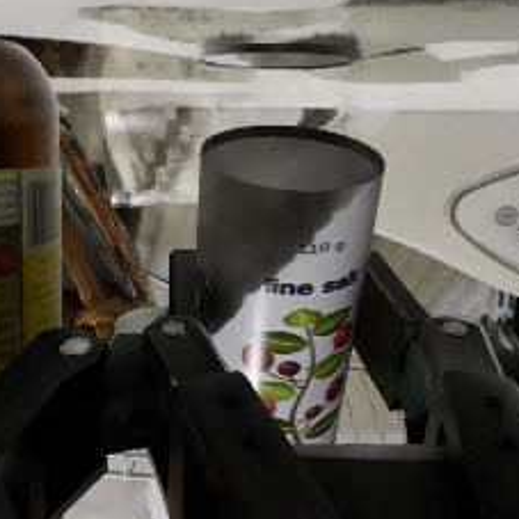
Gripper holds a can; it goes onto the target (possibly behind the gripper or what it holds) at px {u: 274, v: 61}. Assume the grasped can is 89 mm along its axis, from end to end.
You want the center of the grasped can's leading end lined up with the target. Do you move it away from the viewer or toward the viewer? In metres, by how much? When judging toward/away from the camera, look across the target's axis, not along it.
Unclear from this view: probably between 0.007 m away and 0.028 m away. I'd look again from closer, or from another side.

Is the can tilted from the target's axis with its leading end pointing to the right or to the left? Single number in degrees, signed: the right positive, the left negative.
3

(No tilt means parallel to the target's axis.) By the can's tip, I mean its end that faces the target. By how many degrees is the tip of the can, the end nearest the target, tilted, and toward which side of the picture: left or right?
3° to the right

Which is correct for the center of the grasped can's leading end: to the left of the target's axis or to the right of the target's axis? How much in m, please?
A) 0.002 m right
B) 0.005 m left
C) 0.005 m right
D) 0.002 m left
C

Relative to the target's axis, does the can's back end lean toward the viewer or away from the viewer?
away

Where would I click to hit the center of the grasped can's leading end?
(291, 154)

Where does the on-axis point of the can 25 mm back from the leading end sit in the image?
(280, 252)

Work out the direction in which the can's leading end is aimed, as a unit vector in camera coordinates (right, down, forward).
[0.02, -0.89, -0.45]

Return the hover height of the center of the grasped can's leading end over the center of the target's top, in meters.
0.022 m

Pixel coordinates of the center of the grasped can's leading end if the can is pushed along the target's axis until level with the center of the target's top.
(296, 54)
